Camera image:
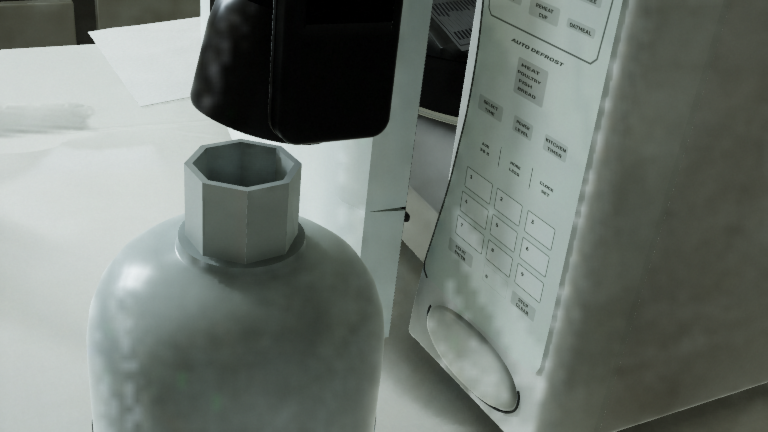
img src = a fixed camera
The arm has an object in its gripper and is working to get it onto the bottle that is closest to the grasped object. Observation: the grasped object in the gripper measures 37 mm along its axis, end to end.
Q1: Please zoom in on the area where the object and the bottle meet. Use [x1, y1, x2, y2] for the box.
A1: [130, 0, 390, 260]
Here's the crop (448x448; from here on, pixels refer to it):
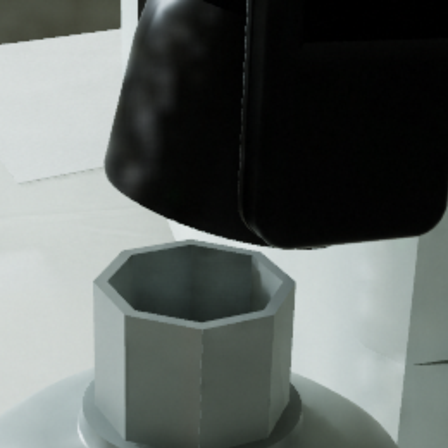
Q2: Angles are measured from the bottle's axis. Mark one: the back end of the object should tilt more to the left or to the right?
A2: left
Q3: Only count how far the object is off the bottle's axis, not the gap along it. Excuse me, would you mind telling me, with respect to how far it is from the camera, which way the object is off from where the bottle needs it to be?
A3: Too far from the camera
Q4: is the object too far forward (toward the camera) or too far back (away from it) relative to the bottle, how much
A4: too far back, 1.9 mm
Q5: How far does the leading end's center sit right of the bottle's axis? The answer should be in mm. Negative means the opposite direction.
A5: 2.9
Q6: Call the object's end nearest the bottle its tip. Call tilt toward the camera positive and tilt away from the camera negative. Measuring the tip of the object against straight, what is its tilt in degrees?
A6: +8°
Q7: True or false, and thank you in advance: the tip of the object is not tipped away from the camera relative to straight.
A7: True
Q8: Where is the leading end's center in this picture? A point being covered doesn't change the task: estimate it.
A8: (224, 205)
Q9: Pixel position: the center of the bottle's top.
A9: (196, 281)
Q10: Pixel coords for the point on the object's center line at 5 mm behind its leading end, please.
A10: (236, 163)
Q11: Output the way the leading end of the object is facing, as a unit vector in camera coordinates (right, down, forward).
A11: [-0.31, 0.89, 0.33]
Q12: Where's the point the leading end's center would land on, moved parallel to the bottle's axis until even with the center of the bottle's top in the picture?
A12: (222, 275)
